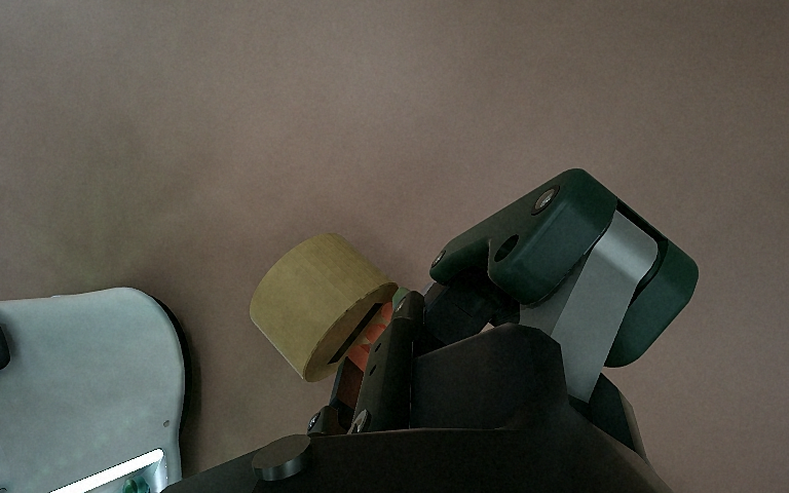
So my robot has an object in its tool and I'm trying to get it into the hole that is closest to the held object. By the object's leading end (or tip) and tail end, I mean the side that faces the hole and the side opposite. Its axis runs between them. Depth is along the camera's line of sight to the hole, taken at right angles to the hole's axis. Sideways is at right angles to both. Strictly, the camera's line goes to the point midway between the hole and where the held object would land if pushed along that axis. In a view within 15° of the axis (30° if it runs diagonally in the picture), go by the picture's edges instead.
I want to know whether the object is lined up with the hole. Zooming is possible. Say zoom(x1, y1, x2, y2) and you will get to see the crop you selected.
zoom(290, 250, 460, 420)
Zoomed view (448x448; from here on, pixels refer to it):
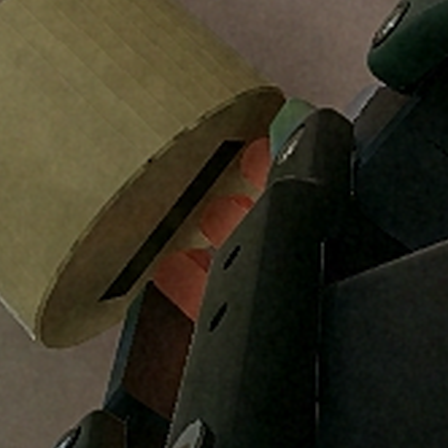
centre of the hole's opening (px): [173, 220]
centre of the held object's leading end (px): [211, 203]
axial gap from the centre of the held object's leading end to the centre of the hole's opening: 2.7 mm

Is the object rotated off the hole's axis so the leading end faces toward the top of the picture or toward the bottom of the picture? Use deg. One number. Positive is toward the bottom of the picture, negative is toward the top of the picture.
0
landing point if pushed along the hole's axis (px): [200, 191]
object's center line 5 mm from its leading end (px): [233, 223]
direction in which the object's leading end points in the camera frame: [-0.72, -0.59, 0.36]

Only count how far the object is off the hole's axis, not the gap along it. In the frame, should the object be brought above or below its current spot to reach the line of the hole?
Below
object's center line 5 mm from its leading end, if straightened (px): [233, 223]
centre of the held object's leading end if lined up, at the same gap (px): [184, 231]
